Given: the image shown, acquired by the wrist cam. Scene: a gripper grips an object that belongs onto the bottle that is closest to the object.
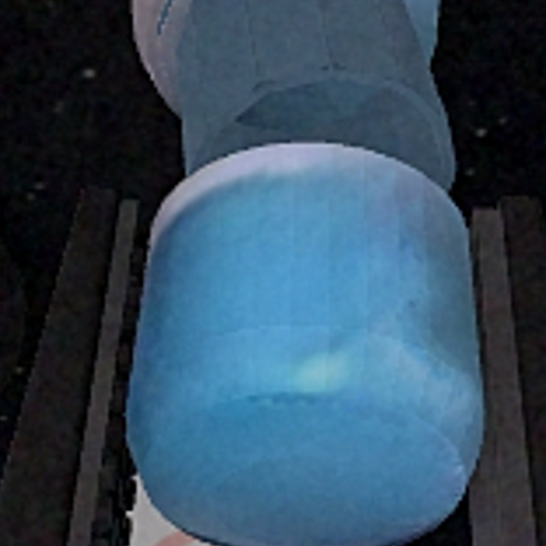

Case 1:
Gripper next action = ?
Swing the object's tail end 9 degrees to the right and 5 degrees toward the viewer, pivoting on its leading end. Move the object 3.5 mm to the right and 7.1 mm toward the viewer. Then guide it straight on.
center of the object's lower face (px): (309,256)
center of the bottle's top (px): (324,180)
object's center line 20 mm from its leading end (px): (306,398)
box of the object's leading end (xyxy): [149, 142, 468, 351]
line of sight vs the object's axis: 50 degrees
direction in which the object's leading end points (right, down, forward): [0.00, -0.67, 0.74]
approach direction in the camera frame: [-0.15, -0.58, 0.80]
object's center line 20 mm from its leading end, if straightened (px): (334,385)
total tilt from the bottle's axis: 10 degrees
